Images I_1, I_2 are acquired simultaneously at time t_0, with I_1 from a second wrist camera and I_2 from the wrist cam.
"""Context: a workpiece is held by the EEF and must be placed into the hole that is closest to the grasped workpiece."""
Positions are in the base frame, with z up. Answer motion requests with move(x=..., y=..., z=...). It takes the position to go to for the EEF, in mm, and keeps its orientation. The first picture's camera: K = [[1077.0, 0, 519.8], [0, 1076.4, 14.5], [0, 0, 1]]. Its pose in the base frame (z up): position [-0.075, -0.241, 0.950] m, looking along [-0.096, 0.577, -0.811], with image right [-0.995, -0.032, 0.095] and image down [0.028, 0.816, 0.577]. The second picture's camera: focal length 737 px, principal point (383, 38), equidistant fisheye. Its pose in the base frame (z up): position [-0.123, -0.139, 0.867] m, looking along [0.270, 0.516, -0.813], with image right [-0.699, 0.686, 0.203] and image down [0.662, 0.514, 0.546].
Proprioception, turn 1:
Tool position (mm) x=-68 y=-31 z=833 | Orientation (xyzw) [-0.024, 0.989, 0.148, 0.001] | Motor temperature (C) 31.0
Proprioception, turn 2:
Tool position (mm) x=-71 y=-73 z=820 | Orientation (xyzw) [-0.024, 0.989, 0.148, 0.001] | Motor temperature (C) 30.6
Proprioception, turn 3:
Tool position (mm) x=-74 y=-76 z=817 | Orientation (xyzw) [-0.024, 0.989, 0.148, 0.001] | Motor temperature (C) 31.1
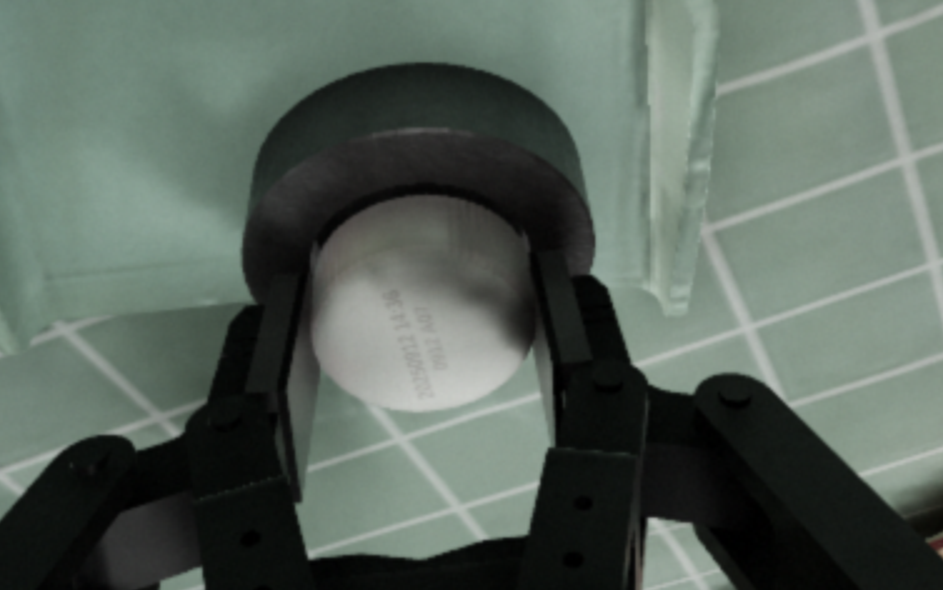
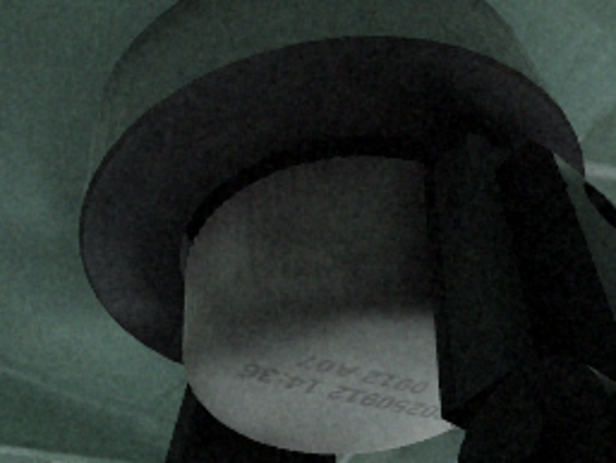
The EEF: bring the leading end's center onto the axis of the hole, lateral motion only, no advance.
move(x=-74, y=-76, z=817)
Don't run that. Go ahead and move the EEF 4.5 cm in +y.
move(x=-74, y=-31, z=817)
